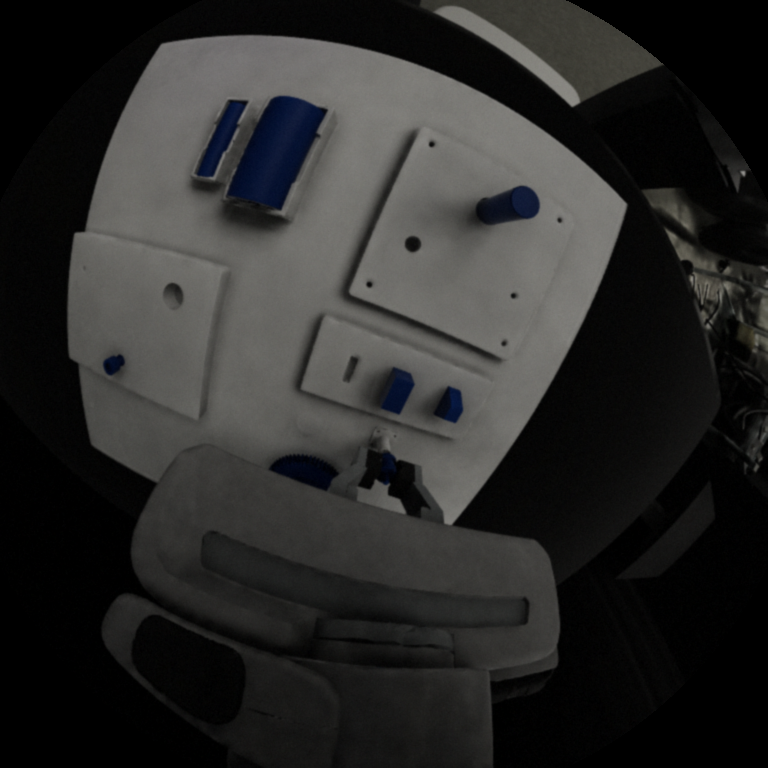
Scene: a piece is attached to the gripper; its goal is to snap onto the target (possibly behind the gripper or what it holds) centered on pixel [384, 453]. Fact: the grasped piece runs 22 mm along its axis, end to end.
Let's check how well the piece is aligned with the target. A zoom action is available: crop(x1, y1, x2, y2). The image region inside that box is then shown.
crop(330, 410, 430, 510)
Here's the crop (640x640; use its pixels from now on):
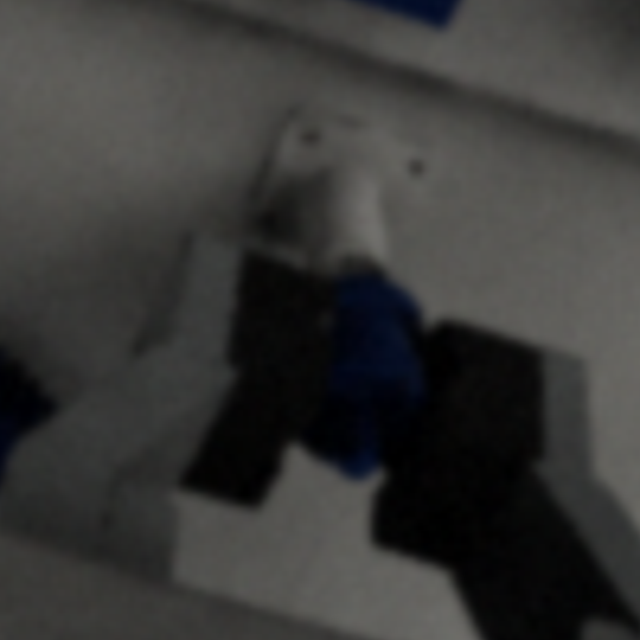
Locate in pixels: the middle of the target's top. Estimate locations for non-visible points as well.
(347, 277)
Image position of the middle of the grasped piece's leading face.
(355, 327)
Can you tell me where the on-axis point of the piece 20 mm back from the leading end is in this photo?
(358, 456)
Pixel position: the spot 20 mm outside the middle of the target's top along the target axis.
(360, 405)
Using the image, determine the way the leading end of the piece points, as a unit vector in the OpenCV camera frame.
[-0.01, -0.35, 0.94]
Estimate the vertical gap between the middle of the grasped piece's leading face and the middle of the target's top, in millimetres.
11 mm
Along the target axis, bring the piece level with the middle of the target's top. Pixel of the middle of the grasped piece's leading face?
(348, 261)
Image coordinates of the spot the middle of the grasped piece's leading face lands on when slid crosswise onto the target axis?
(354, 343)
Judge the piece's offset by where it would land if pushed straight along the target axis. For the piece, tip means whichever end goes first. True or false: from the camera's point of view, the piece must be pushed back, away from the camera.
True
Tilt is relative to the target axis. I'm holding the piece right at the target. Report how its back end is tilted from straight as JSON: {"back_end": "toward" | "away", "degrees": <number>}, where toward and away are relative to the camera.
{"back_end": "toward", "degrees": 4.1}
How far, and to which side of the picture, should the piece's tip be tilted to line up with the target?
2.6° to the left
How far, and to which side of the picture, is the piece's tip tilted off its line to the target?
2.6° to the right
